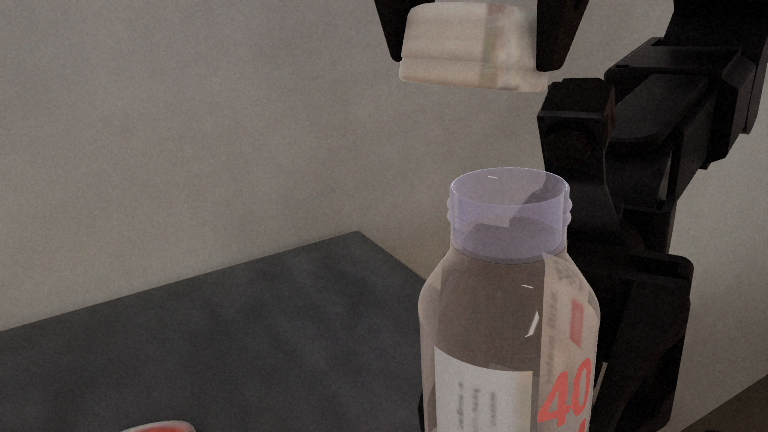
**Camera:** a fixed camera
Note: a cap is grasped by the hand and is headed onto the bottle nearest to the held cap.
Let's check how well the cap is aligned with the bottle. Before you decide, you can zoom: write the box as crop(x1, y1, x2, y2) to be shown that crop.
crop(340, 0, 710, 370)
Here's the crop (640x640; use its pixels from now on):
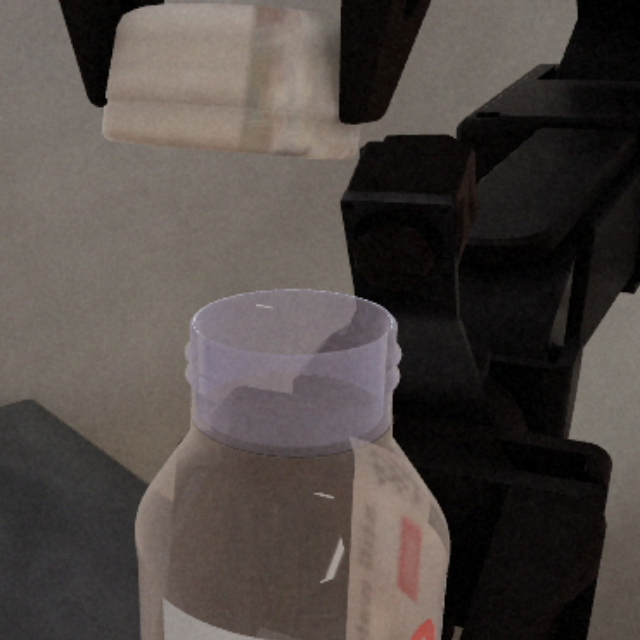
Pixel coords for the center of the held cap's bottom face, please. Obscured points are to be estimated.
[225, 150]
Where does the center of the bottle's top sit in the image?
[290, 319]
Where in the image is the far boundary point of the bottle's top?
[287, 288]
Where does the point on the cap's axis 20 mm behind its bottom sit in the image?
[240, 22]
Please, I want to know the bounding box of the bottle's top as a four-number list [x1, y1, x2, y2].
[189, 288, 397, 356]
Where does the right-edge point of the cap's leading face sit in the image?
[355, 161]
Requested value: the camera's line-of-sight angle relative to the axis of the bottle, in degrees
71°
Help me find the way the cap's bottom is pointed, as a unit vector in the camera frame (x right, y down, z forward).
[-0.08, 0.96, 0.26]
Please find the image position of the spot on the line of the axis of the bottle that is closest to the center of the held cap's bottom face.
[293, 151]
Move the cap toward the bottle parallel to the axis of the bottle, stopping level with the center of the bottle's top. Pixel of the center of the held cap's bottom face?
[227, 312]
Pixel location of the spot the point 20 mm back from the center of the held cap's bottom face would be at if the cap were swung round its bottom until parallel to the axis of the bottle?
[224, 22]
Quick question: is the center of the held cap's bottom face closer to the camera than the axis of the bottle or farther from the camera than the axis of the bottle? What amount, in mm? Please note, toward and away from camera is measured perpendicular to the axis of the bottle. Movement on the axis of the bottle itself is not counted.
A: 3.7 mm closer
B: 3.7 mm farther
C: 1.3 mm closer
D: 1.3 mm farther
B
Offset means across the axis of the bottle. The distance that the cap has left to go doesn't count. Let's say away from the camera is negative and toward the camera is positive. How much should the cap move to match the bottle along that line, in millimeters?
+3.7 mm
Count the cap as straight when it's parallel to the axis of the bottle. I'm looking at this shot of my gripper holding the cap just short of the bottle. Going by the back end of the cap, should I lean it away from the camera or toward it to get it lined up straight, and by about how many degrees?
Toward the camera, 9°
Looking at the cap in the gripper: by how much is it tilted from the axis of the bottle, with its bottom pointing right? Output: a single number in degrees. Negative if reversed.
-7
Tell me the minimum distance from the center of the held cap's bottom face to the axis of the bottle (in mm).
11.5 mm
